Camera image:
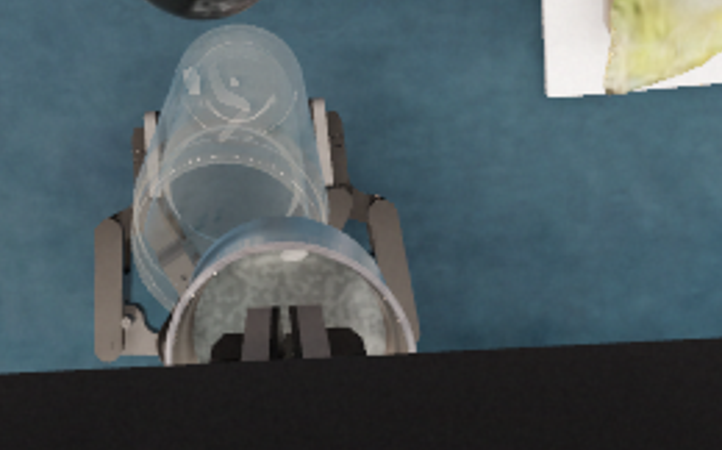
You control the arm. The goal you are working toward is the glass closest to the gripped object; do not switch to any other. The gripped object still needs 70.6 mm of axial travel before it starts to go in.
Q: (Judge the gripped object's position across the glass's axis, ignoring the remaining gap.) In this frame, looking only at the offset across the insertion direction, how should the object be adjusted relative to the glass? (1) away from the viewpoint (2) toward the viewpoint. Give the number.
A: 1

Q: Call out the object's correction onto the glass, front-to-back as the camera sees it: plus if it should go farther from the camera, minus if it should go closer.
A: +18 mm

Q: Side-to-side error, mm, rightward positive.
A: 16 mm

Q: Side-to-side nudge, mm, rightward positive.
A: -16 mm

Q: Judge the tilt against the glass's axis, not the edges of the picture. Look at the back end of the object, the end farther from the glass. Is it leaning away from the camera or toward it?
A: Toward it

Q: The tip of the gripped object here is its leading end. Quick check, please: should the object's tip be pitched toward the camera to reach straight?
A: Yes
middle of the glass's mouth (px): (227, 244)
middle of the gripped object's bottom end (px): (287, 316)
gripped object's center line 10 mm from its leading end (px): (288, 337)
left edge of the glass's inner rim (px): (142, 240)
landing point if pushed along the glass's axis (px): (279, 192)
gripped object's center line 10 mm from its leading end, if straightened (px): (288, 342)
